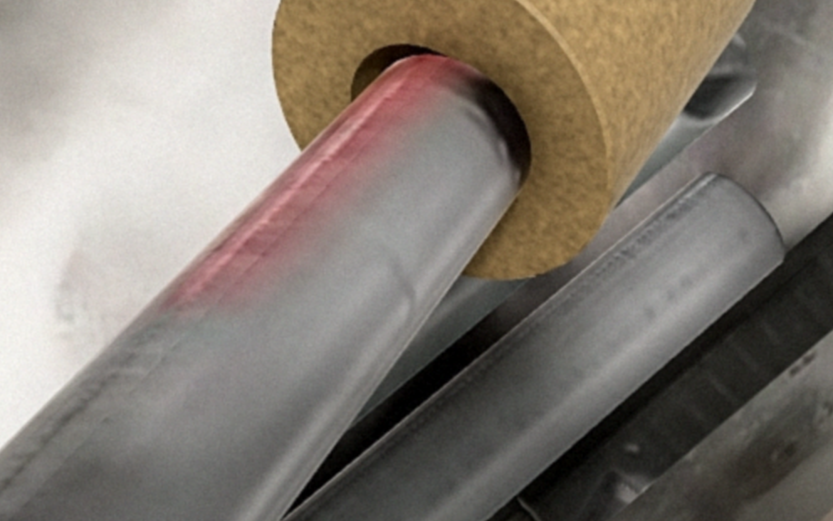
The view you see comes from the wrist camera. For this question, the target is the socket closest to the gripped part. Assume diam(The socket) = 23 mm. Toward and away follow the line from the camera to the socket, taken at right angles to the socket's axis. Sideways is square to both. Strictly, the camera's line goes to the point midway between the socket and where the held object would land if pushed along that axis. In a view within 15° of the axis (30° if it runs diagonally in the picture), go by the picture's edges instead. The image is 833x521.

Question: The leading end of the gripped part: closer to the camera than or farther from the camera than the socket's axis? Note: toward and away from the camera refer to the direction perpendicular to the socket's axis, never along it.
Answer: closer
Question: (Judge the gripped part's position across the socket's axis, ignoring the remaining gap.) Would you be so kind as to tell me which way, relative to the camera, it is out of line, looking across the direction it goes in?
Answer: Toward the camera
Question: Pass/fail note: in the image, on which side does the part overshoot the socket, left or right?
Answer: Right
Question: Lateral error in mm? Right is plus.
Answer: 2.3 mm
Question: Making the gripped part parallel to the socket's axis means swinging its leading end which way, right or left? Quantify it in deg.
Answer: right, 1 degree
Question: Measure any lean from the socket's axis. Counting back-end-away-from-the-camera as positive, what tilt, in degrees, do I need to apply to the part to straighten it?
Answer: 4 degrees
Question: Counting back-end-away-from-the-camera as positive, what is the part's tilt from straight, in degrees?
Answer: -4 degrees
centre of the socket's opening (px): [429, 128]
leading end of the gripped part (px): [448, 136]
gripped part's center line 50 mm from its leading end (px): [199, 425]
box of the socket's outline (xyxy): [351, 44, 512, 204]
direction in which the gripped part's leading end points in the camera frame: [0.45, -0.60, 0.66]
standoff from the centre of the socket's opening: 1.9 mm
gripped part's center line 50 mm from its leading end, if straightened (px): [179, 429]
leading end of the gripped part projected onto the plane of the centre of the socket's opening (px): [455, 128]
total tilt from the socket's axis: 4 degrees
